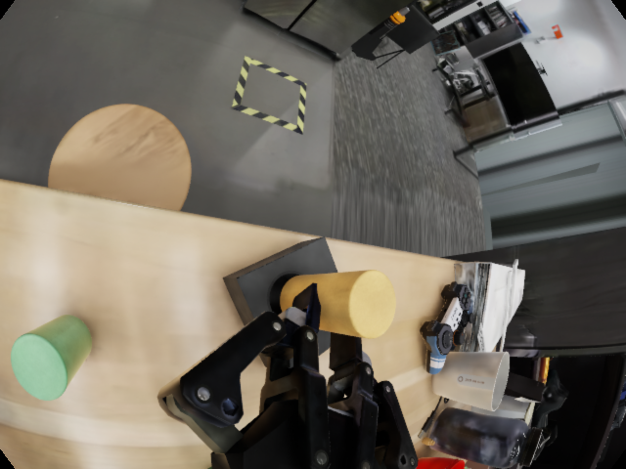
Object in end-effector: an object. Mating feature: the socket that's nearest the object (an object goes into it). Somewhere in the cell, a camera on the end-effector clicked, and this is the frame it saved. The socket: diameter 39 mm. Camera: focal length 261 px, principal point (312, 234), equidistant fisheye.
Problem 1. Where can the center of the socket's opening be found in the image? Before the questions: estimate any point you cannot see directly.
(292, 298)
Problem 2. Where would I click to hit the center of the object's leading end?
(301, 299)
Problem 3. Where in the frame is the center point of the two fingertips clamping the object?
(328, 305)
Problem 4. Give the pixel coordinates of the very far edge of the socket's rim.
(312, 300)
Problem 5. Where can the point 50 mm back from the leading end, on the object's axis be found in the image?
(345, 303)
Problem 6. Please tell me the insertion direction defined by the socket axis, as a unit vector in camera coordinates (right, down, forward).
[-0.57, 0.14, 0.81]
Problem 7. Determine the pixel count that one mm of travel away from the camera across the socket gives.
1.1
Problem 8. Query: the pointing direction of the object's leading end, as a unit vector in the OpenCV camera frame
[-0.57, 0.16, 0.80]
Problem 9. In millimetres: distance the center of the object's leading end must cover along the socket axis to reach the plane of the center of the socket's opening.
6.6 mm
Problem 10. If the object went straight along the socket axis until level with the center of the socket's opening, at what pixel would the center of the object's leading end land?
(296, 299)
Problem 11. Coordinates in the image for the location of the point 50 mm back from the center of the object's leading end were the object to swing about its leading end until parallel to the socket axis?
(345, 304)
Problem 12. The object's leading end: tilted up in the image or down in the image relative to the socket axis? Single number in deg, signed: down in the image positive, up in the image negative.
0.8
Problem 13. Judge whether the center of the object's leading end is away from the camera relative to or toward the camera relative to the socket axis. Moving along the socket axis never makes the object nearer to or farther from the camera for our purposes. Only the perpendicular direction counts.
away
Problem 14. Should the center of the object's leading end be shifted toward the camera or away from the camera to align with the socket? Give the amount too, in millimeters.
toward, 4.3 mm
